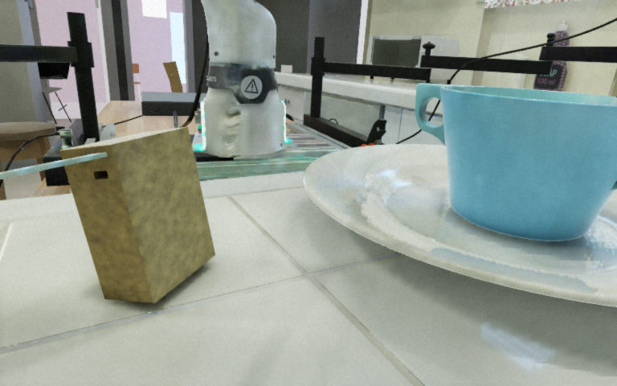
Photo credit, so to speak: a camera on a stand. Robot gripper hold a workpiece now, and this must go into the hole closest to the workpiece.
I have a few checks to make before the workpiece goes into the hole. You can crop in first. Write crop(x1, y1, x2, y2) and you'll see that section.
crop(0, 90, 150, 240)
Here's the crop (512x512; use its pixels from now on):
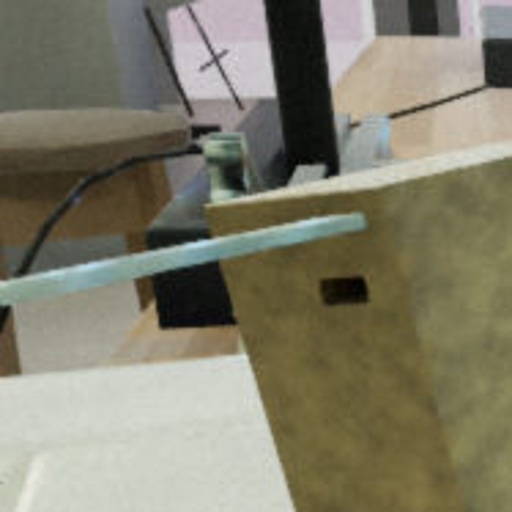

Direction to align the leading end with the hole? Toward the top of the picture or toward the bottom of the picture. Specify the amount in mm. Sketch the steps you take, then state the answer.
Leading end at (348, 221), hole at (343, 291)
Gap along the axis ≈ 1.9 mm
Pushed straight in, it lands at (365, 217)
Its miss has a component of 65.6 px toward the top of the picture
Scale that way ≈ 11.49 px/mm
Offset = 65.6 / 11.49 = 5.7 mm
Answer: 5.7 mm down

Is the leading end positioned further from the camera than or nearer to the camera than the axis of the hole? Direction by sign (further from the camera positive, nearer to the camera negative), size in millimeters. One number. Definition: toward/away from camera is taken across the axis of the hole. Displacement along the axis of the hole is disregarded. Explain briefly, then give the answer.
Leading end at (348, 221), hole at (343, 291)
Gap along the axis ≈ 1.9 mm
Pushed straight in, it lands at (365, 217)
Its miss has a component of 47.2 px nearer to the camera
Scale that way ≈ 8.19 px/mm
Offset = 47.2 / 8.19 = 5.8 mm
Answer: -5.8
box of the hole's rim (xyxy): [319, 276, 368, 305]
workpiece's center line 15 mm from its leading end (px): (192, 258)
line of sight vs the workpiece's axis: 48°
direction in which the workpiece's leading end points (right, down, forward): [0.34, -0.28, 0.90]
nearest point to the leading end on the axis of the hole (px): (327, 296)
